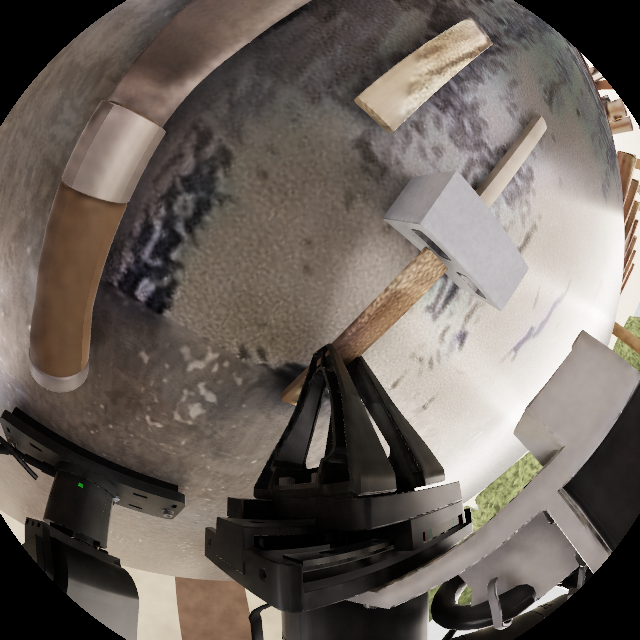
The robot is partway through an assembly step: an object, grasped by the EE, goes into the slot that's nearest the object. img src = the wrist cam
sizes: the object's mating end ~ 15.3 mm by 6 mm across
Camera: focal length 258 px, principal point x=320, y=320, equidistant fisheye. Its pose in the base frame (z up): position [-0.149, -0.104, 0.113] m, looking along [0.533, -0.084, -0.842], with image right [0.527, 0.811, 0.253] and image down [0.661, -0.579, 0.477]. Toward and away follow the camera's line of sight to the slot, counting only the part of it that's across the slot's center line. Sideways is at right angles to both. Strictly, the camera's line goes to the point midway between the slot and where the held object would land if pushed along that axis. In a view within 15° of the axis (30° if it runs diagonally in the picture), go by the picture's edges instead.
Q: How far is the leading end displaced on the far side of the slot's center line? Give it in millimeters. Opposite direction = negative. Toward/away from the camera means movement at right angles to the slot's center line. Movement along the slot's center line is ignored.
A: 5

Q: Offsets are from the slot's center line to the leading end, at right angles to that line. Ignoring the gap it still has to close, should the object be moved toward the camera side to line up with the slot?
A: Yes

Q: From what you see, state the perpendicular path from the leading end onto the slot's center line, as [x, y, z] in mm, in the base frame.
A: [-6.3, -2.5, 0.2]

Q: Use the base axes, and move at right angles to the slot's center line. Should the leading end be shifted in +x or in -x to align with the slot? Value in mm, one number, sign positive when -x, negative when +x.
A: 6

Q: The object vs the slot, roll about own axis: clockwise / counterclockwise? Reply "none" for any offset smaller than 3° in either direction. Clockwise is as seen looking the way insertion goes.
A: Clockwise

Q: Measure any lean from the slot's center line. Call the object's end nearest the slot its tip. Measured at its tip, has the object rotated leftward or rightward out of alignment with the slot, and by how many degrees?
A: Rightward, 8°

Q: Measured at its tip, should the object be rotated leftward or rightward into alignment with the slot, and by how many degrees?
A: Leftward, 8°

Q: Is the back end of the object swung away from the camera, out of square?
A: Yes

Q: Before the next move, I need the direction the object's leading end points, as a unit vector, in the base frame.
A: [-0.37, 0.91, 0.21]

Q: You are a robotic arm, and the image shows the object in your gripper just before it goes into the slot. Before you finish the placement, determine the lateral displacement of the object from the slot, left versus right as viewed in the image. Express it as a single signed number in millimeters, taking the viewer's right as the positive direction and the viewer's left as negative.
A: +5 mm
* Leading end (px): x=437, y=257
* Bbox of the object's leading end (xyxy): [425, 245, 448, 269]
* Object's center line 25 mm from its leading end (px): x=399, y=297
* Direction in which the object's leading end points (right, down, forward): [0.60, -0.67, -0.45]
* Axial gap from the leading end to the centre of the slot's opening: 2 mm
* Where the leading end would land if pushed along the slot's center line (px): x=440, y=253
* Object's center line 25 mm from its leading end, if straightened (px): x=404, y=303
